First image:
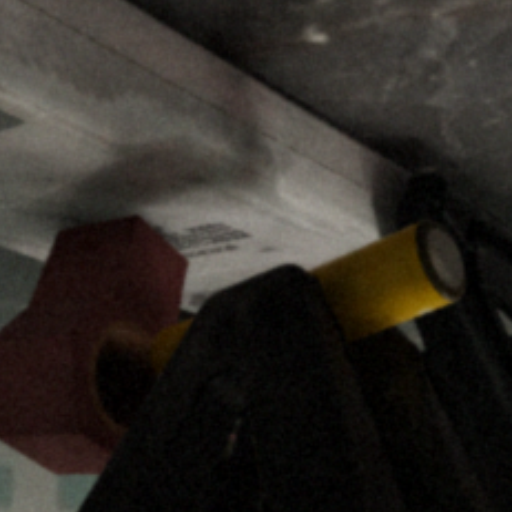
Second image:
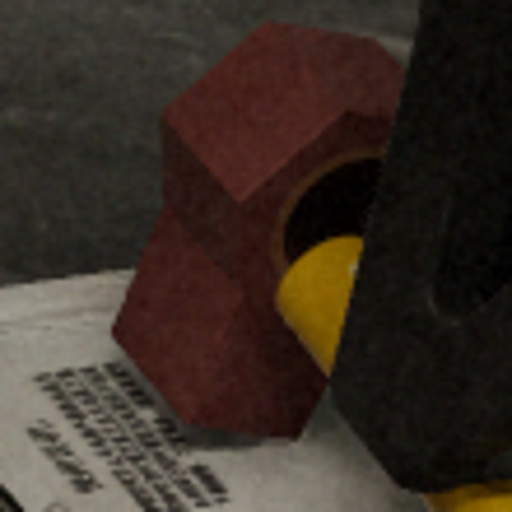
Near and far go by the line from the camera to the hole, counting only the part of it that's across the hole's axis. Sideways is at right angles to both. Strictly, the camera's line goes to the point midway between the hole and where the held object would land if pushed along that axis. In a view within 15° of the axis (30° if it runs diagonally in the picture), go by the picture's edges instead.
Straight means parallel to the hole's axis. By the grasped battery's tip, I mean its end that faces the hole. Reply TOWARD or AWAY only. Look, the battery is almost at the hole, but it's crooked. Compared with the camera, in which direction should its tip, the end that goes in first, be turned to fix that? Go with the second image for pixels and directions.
AWAY
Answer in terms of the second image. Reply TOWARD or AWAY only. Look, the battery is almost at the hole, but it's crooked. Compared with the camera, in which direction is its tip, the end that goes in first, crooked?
TOWARD
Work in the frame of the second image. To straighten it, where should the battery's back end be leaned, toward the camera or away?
It should be leaned toward the camera.
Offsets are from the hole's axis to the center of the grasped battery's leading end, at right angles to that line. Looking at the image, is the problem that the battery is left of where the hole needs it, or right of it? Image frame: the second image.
It's left of it.
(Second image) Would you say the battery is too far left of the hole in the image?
Yes
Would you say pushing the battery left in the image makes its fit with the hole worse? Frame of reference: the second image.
Yes
